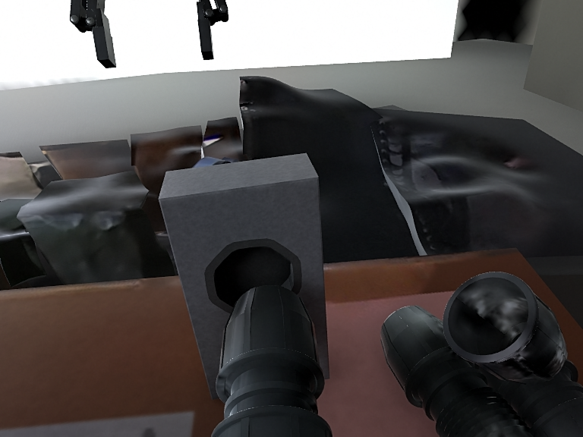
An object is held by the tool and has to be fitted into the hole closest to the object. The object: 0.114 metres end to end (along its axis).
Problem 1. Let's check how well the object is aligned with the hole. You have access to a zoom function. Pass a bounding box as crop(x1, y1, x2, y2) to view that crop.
crop(130, 127, 440, 437)
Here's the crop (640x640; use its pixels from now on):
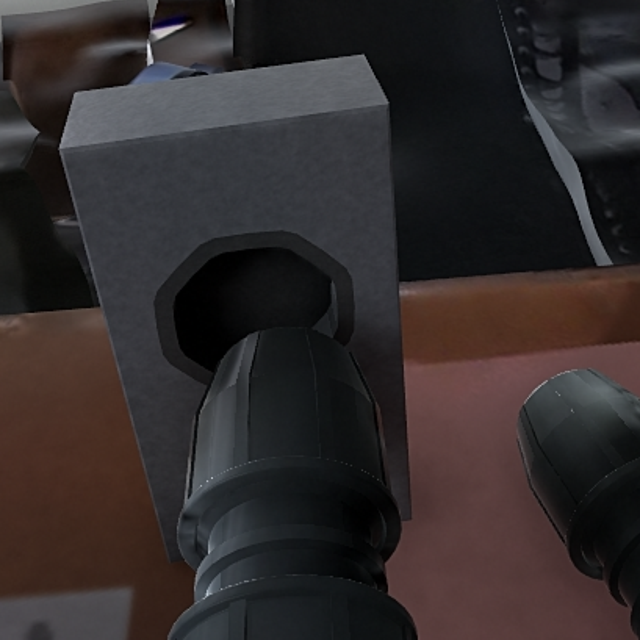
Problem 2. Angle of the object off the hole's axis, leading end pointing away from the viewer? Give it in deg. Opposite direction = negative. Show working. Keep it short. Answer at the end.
Leading end at (286, 373)
50 mm back along its center line: (291, 556)
If it were straight, that would be at (311, 537)
The difference has a component of 16.9 px away from the viewer
At about 3.32 px/mm, that's 16.9 / 3.32 = 5.1 mm
Its back end leans asin(5.1 / 50) = 6° that way, so its leading end points toward the viewer
Final answer: -6
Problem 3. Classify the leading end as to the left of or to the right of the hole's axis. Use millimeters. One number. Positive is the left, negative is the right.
-5.6
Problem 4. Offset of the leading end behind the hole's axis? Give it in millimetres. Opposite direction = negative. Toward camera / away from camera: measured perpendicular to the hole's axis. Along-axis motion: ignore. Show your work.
Leading end at (286, 373), hole at (256, 316)
Gap along the axis ≈ 9.5 mm
Pushed straight in, it lands at (283, 349)
Its miss has a component of 35.8 px away from the viewer
Scale that way ≈ 3.1 px/mm
Offset = 35.8 / 3.1 = 11.5 mm
Final answer: 11.5
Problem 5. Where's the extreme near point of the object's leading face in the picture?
(280, 323)
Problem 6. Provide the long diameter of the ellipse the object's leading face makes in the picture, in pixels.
138
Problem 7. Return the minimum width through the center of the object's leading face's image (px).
96
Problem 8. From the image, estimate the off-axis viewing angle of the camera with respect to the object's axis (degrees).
47
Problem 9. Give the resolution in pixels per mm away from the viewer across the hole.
3.2
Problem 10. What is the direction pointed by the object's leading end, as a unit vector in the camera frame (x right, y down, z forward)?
[-0.06, -0.58, 0.82]
